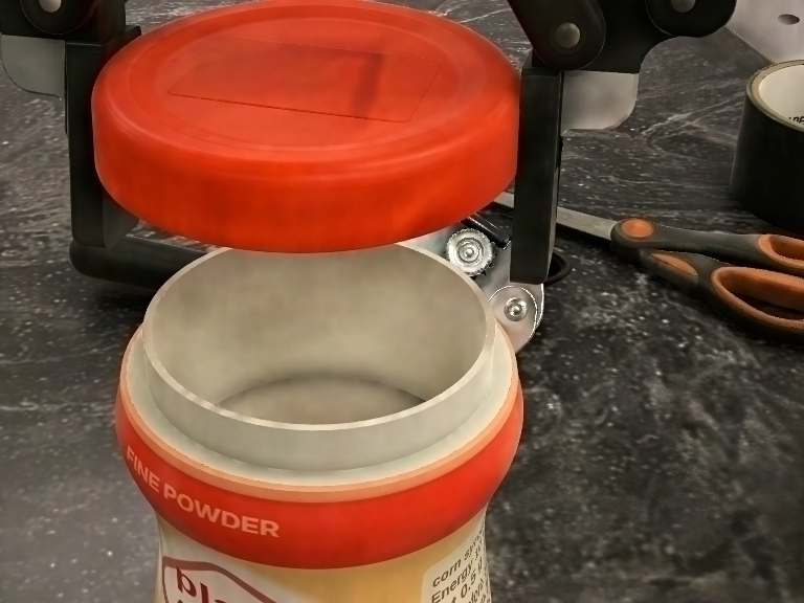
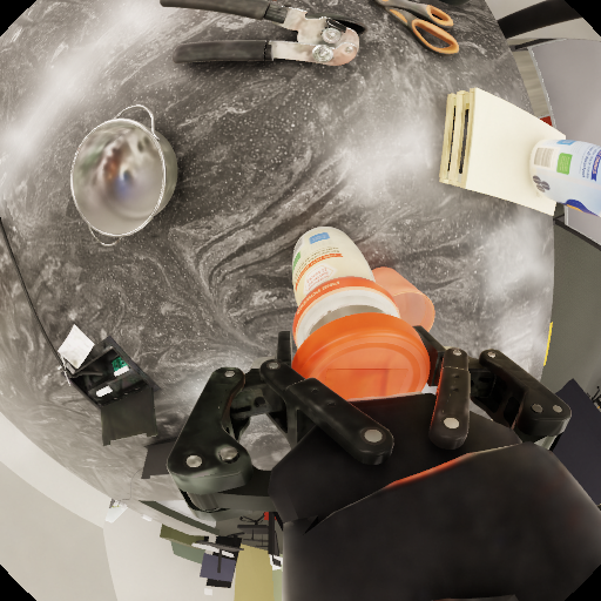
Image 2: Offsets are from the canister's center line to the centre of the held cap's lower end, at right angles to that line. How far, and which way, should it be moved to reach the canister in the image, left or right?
0.6 mm right
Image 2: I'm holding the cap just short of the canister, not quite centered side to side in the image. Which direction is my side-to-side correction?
Rightward.
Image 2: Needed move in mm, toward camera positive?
-8.0 mm
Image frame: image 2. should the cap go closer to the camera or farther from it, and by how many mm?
farther from the camera, 8.0 mm
